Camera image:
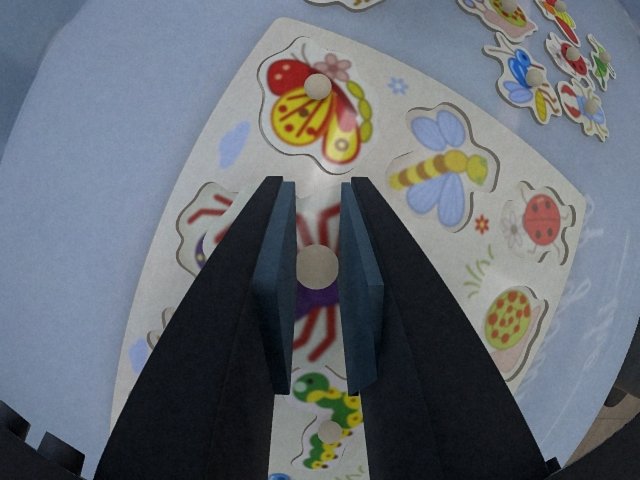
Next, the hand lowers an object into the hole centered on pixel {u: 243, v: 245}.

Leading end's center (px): (309, 276)
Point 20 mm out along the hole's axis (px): (230, 247)
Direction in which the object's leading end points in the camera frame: [-0.02, -0.03, 1.00]
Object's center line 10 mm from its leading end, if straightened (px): (308, 281)
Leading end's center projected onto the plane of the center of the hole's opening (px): (309, 263)
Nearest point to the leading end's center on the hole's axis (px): (217, 249)

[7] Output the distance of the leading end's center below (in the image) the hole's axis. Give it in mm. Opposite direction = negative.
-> +8.1

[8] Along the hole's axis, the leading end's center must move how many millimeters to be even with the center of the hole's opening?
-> Hard to tell when looking along the axis: about 29 to 42 mm. A side view would settle it.

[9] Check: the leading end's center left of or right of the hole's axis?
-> Right

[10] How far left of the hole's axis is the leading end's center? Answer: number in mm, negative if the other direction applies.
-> -29.0
